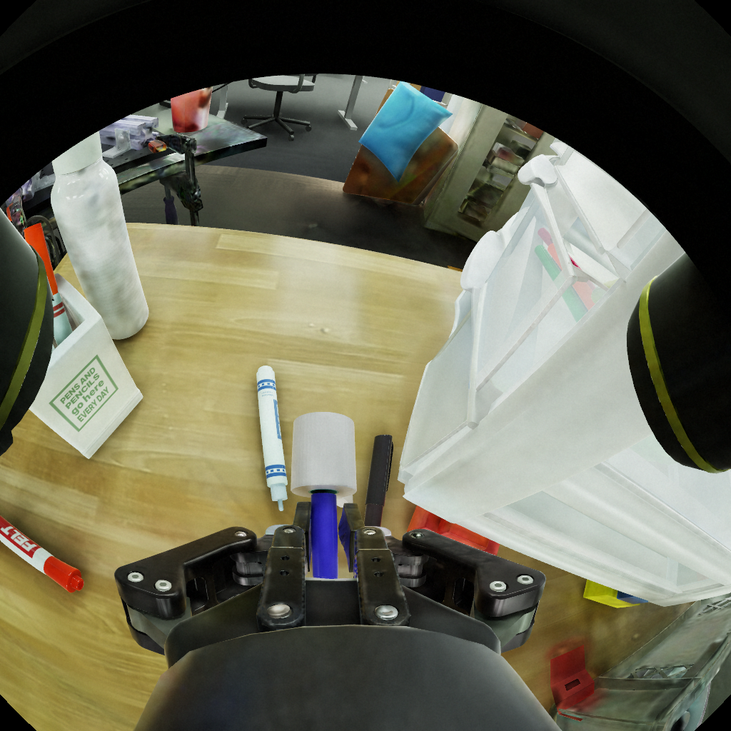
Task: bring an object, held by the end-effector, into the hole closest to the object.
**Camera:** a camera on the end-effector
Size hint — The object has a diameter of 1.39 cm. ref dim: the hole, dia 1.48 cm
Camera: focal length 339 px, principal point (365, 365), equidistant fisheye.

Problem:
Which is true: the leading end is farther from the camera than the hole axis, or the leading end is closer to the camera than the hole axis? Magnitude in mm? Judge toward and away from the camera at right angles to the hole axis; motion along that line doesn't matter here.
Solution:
Can't tell exactly from this view: probably between 11.0 mm closer and 0.0 mm. I'd look again from closer, or from another side.
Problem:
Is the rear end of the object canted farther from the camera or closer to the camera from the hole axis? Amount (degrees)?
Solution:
0°
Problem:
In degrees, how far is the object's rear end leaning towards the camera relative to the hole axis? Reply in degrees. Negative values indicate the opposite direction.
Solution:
0
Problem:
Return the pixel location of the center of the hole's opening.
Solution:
(323, 492)
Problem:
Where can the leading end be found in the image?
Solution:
(323, 495)
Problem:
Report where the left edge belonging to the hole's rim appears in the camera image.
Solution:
(310, 492)
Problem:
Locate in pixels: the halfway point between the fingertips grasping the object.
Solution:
(324, 518)
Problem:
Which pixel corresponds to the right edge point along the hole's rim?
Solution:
(337, 492)
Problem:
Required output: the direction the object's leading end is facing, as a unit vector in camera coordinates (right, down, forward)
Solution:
[-0.05, -0.83, 0.55]
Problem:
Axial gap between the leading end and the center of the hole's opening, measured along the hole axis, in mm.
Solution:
2.4 mm
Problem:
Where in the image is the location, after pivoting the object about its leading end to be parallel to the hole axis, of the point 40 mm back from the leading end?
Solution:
(324, 568)
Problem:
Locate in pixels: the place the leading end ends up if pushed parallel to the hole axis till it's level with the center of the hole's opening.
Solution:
(323, 490)
